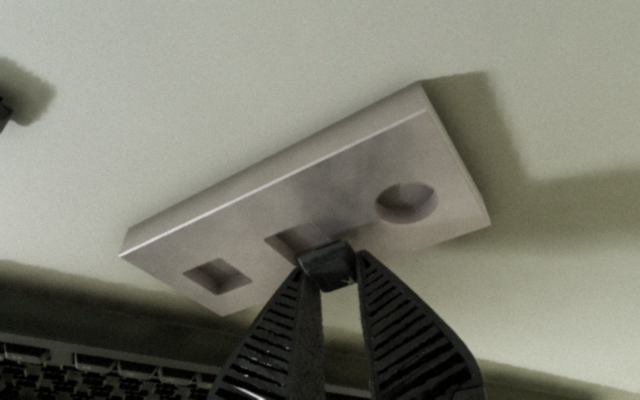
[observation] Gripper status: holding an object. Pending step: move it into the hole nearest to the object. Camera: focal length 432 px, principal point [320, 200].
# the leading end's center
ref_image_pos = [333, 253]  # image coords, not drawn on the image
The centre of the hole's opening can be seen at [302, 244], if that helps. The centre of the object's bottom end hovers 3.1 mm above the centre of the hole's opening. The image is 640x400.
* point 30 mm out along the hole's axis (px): [299, 325]
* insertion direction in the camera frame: [0.00, -0.74, 0.67]
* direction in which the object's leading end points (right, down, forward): [0.01, -0.64, 0.77]
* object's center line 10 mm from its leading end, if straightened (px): [334, 278]
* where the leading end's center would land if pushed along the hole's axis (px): [333, 246]
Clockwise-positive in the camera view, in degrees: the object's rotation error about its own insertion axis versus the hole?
3.8°
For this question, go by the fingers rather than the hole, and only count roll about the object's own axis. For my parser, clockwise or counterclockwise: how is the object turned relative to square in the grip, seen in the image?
counterclockwise
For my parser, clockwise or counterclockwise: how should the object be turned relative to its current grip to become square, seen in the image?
clockwise
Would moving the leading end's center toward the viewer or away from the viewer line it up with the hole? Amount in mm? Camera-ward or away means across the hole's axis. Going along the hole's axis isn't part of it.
0.6 mm toward
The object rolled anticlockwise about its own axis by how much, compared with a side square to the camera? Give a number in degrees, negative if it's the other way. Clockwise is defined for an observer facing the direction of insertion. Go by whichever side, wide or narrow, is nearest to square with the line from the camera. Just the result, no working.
+27.3
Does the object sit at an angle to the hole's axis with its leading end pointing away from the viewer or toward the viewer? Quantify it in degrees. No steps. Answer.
7.8 degrees away
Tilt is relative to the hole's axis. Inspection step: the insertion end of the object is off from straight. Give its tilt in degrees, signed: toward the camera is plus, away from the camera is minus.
-7.8°
